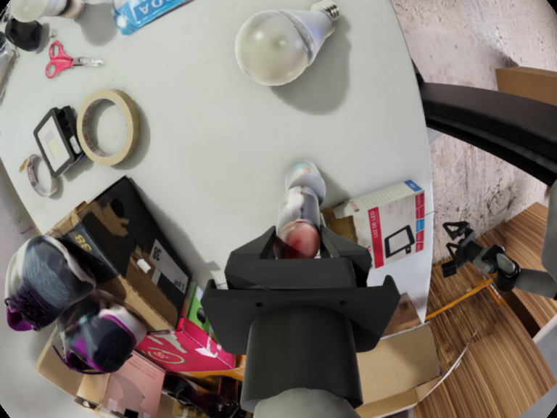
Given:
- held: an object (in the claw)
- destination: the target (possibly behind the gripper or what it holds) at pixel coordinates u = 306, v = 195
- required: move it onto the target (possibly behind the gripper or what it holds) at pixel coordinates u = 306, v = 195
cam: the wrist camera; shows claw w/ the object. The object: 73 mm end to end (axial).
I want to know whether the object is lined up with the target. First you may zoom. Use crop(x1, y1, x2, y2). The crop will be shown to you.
crop(210, 150, 350, 290)
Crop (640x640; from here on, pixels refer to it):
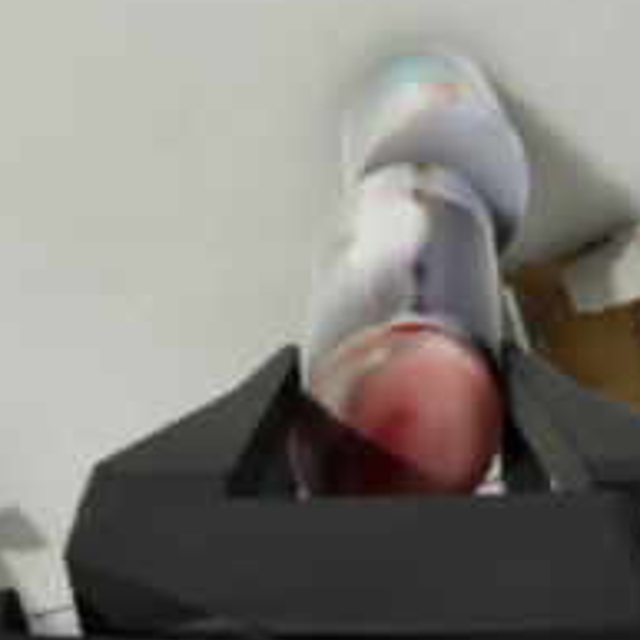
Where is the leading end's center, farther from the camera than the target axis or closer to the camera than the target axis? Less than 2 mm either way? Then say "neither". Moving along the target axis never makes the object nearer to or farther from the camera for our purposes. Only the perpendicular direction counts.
Farther
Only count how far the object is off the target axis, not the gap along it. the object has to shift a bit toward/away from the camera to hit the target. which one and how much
toward, 10.0 mm
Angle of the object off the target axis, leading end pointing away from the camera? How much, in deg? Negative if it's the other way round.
3.0
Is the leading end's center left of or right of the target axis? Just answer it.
Left
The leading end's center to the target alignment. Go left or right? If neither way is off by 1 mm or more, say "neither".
Right
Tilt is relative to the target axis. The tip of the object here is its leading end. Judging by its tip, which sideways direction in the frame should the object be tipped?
Left
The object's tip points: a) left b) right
b
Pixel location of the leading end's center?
(402, 262)
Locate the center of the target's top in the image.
(440, 205)
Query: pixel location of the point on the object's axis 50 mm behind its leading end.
(403, 386)
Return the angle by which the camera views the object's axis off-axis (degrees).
27.2°
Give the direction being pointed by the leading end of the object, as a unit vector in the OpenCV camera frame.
[0.07, -0.46, 0.88]
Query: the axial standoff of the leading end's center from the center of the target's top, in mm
3.0 mm
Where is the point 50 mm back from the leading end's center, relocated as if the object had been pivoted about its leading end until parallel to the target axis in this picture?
(430, 392)
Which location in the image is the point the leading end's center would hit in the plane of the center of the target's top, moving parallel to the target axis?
(401, 256)
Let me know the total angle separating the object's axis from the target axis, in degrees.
6.1°
